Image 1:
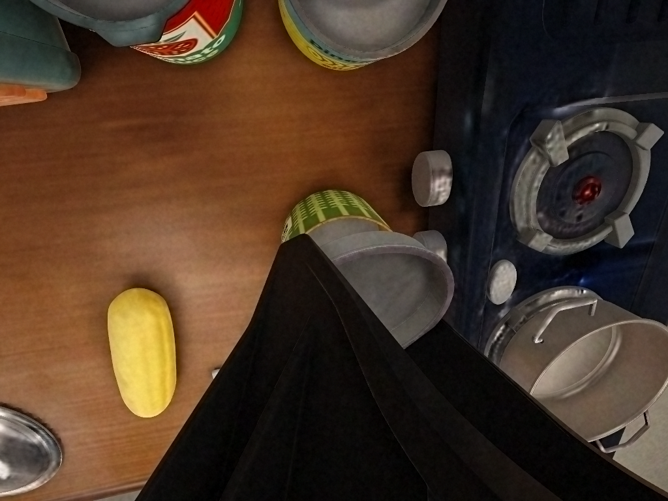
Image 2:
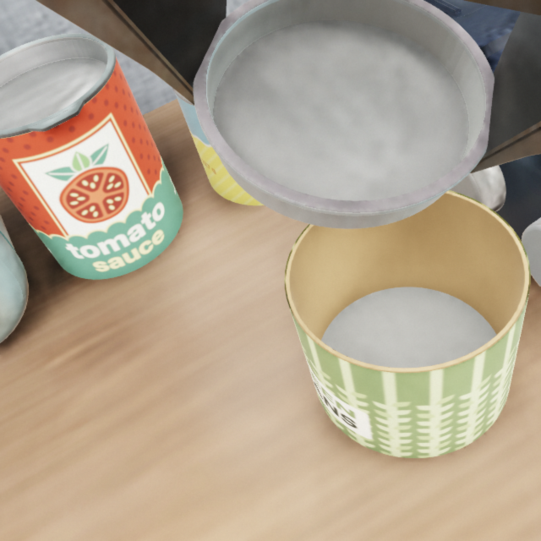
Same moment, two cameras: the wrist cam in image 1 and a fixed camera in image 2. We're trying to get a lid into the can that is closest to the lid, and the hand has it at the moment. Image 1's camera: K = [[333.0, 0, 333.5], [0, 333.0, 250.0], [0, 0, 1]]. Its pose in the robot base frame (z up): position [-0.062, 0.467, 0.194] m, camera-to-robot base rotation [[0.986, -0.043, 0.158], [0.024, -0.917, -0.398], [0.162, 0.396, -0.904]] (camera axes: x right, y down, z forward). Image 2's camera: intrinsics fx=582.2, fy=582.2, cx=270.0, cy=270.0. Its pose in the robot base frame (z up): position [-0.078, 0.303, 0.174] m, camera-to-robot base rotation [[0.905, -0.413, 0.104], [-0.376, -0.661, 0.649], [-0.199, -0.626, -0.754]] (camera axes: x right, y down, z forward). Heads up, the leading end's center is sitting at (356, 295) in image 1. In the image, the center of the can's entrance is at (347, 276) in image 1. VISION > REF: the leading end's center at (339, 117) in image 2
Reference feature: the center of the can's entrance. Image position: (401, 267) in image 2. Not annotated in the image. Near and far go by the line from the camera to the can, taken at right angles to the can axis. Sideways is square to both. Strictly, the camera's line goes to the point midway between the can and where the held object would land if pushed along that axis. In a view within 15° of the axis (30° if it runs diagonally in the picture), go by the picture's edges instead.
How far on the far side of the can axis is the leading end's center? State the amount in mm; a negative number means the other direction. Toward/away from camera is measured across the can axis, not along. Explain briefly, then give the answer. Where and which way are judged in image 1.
Image 1: leading end at (356, 295), can at (347, 276)
Image 2: leading end at (339, 117), can at (401, 267)
Let g be the gap along the axis, d the offset away from image 1's camera, and s the offset to the right in image 1
s ≈ 0.6 mm
In image 1 it looks 7.6 mm out along the axis: 0.5 g + 0.86 d = 7.6
In image 2 it looks 34.6 mm out along the axis: 0.63 g - 0.49 d + 0.61 s = 34.6
Solving: g = 42.2 mm, d = -15.7 mm
So: -15.7

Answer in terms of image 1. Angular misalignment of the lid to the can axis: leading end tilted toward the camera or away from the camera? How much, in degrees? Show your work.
If it were straight, the lid would be seen about 34° from end-on
It's seen about 53° from end-on
Its back end leans 53 - 34 = 19° away from the camera, so its leading end points toward the camera
So: 19° toward
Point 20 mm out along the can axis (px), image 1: (356, 297)
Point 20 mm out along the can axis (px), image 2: (398, 214)
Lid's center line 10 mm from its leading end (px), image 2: (345, 85)
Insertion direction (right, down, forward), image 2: [0.20, 0.63, 0.75]
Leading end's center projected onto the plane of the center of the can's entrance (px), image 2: (356, 241)
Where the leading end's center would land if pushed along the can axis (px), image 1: (336, 249)

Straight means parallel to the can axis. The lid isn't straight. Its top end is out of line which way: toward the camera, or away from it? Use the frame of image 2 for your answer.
toward

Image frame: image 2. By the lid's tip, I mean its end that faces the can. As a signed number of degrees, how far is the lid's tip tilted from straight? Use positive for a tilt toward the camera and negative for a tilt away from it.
-14°
